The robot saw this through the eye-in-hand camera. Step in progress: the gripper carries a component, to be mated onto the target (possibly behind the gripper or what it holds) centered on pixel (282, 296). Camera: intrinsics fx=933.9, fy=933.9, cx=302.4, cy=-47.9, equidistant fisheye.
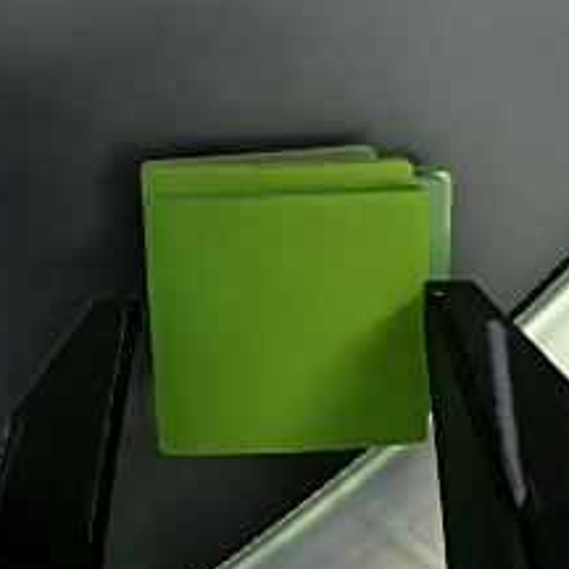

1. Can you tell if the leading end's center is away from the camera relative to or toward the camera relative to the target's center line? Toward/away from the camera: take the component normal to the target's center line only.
Away
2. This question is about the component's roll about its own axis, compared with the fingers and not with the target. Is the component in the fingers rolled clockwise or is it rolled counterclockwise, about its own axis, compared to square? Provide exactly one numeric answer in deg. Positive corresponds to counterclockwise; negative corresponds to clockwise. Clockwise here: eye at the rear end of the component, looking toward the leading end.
1
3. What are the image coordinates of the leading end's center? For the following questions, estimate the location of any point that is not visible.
(289, 319)
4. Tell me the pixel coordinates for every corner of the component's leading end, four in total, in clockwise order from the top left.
(147, 192), (423, 183), (422, 430), (161, 441)
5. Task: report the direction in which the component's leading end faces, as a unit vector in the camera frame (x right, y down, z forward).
[-0.07, 0.06, 1.00]
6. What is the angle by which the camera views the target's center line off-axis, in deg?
18°
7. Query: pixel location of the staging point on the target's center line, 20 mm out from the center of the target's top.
(294, 370)
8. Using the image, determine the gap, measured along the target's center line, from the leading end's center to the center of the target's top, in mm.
1.7 mm
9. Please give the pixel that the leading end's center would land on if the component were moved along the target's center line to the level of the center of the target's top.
(288, 314)
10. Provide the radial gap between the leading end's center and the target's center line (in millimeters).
2.0 mm
